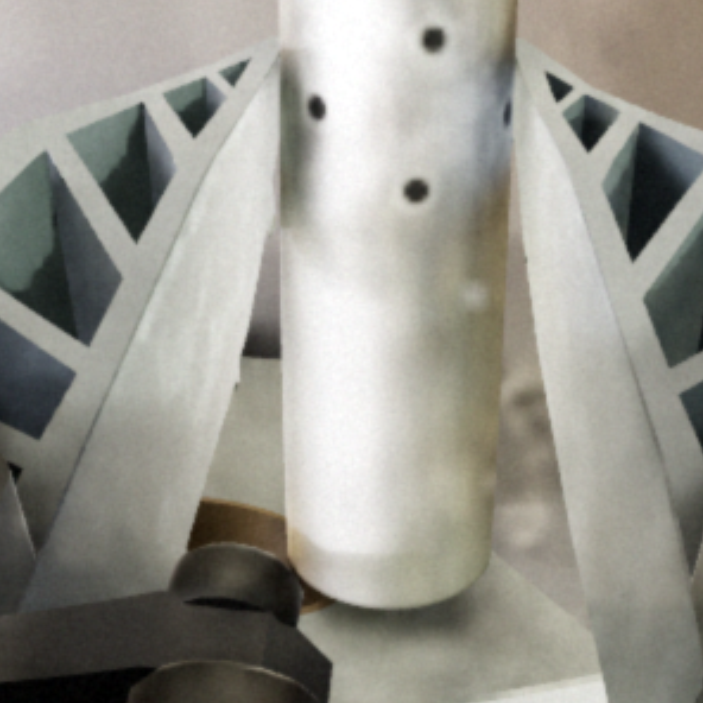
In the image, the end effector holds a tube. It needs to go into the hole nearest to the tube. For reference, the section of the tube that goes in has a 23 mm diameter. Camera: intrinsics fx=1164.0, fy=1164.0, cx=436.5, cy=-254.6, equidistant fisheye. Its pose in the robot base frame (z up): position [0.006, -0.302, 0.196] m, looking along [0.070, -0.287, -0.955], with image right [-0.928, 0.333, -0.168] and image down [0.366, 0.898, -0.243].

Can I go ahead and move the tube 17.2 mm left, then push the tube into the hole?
Not yet. Swing the tube's tail end 11° right and 12° farther from the camera, pivoting on its leading end. Then make that move, and push it straight in.
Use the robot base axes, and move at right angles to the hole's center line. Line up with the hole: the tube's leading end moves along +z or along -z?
+z
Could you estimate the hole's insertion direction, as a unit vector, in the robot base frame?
[0.54, 0.84, 0.00]
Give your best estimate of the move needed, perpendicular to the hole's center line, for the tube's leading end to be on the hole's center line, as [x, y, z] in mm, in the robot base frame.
[14.2, -9.1, 3.7]
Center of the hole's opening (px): (231, 552)
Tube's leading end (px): (389, 548)
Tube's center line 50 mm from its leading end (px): (395, 156)
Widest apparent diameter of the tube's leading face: 203 px
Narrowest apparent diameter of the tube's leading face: 117 px
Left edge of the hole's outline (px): (125, 521)
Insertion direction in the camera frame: [-0.22, 0.95, -0.20]
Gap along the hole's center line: 5.1 mm
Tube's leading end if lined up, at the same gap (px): (240, 516)
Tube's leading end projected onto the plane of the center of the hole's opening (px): (379, 583)
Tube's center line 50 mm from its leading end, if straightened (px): (490, 146)
